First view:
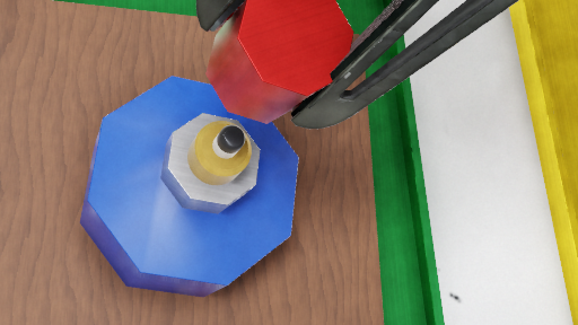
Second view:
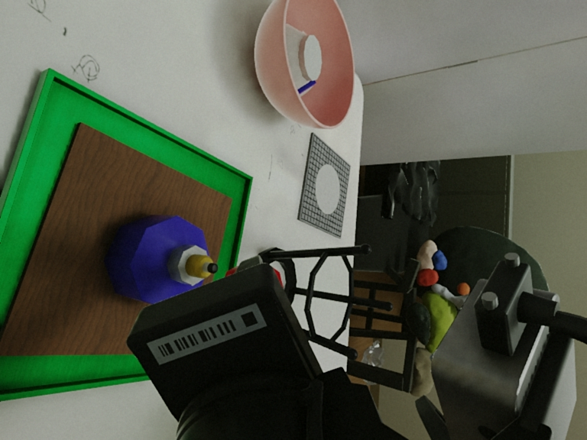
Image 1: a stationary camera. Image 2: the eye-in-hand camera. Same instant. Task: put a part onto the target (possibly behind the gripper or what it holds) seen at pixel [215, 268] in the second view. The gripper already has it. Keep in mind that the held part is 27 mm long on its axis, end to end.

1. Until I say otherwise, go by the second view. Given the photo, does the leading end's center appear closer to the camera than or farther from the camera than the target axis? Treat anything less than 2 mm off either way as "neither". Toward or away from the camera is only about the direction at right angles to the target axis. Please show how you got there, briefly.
The second view: leading end at [236, 286], target at [215, 268]
The first view: leading end at [258, 70], target at [233, 136]
Let g be the gap along the axis, d the offset away from the second view's camera, and s the offset downward in the second view
s ≈ 9.3 mm
In the second view it looks 14.4 mm out along the axis: 0.69 g + 0.72 d - 0.02 s = 14.4
In the first view it looks 15.7 mm out along the axis: 0.39 g - 0.61 d + 0.69 s = 15.7
Solving: g = 22.2 mm, d = -1.0 mm
=> neither
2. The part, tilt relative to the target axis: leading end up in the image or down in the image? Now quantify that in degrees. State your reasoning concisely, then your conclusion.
Leading end at [236, 286]
10 mm back along its center line: [248, 287]
If it were straight, that would be at [248, 289]
The difference has a component of 1.8 px up in the image
At about 1.69 px/mm, that's 1.8 / 1.69 = 1.1 mm
Its back end leans asin(1.1 / 10) = 6° that way, so its leading end points down in the image
=> Down, 6°
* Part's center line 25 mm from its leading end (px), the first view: [294, 37]
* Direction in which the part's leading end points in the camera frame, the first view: [-0.34, 0.16, 0.93]
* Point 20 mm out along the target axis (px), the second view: [237, 271]
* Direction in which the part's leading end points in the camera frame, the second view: [-0.83, 0.08, 0.55]
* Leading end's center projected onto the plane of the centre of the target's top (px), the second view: [211, 282]
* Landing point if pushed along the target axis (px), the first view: [234, 102]
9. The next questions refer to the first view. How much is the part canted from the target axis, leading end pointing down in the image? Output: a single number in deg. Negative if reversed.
-6
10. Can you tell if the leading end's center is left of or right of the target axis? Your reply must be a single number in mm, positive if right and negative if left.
0.1
